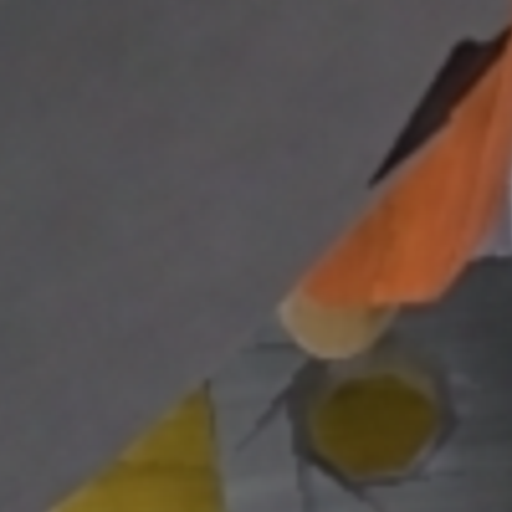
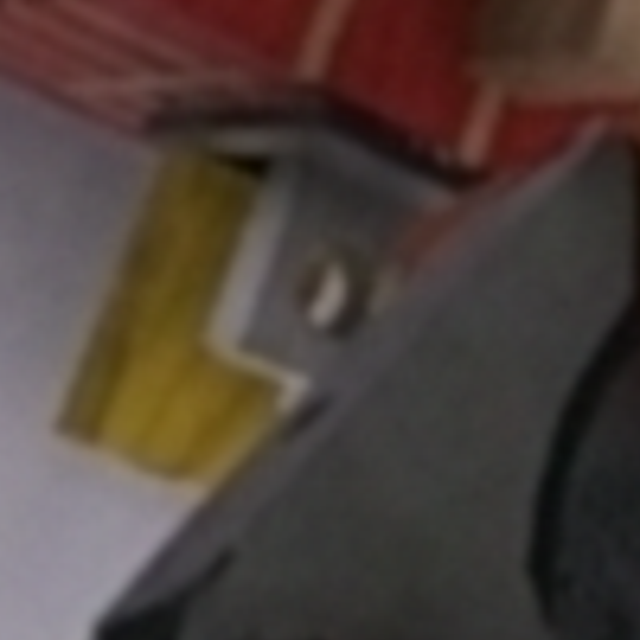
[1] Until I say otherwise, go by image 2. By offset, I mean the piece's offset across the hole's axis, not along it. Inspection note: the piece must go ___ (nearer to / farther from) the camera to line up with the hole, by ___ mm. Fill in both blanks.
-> Farther from, 1.4 mm

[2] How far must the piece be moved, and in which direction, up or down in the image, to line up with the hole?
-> 1.0 mm up

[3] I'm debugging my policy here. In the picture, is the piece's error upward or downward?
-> Downward
